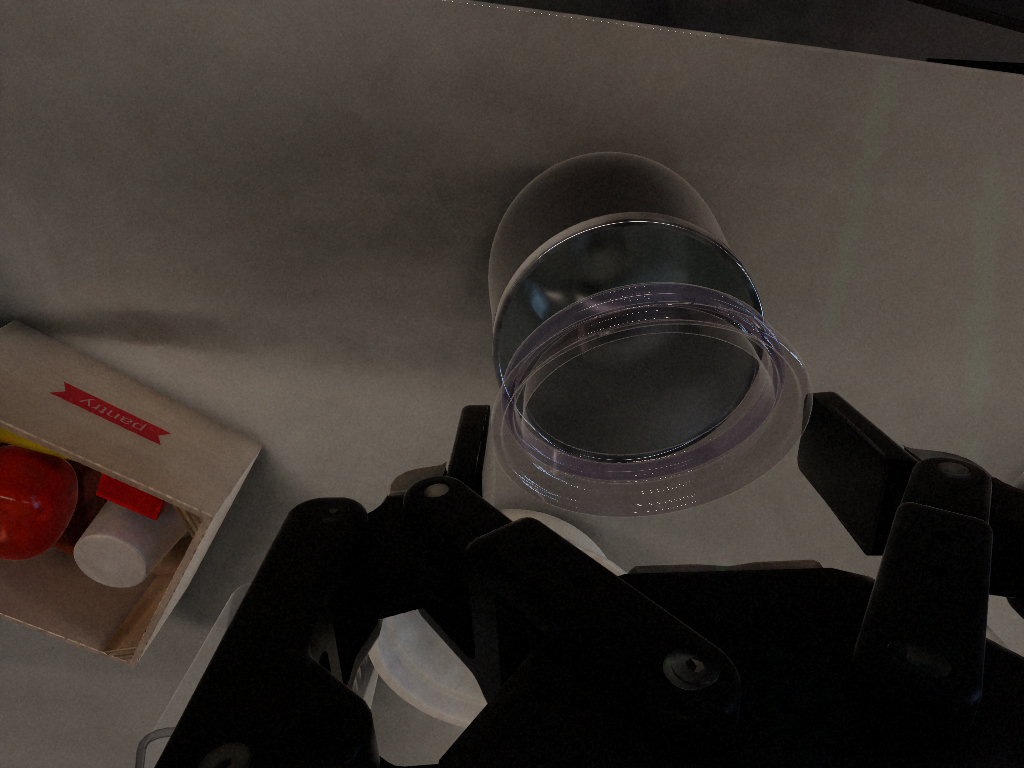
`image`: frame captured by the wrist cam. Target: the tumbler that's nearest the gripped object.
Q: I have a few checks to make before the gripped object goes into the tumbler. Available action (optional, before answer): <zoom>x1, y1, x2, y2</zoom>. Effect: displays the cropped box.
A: <zoom>370, 80, 920, 630</zoom>
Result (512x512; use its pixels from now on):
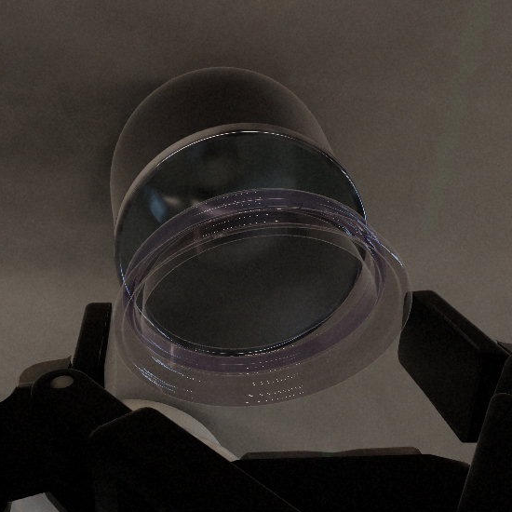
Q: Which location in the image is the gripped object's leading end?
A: (248, 283)
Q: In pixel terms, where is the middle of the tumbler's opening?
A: (239, 255)
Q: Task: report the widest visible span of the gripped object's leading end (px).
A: 250 px
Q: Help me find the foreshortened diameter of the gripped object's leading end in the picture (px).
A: 164 px
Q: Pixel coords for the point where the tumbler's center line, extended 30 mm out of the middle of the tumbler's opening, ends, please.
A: (253, 304)
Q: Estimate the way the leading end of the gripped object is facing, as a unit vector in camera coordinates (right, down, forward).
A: [-0.02, -0.73, 0.68]
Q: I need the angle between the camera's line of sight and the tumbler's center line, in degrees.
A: 27 degrees
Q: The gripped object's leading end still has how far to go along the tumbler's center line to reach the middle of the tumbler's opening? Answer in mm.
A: 18 mm
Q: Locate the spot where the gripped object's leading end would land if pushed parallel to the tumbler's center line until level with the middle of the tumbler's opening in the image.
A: (240, 255)
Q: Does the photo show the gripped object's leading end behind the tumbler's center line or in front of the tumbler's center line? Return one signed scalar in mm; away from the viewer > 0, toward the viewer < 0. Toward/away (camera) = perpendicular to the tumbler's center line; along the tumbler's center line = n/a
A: 0
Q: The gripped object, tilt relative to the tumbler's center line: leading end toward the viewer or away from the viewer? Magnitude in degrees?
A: Toward, 18 degrees
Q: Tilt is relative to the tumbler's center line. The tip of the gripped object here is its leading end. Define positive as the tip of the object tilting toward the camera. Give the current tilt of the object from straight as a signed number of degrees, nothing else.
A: 18
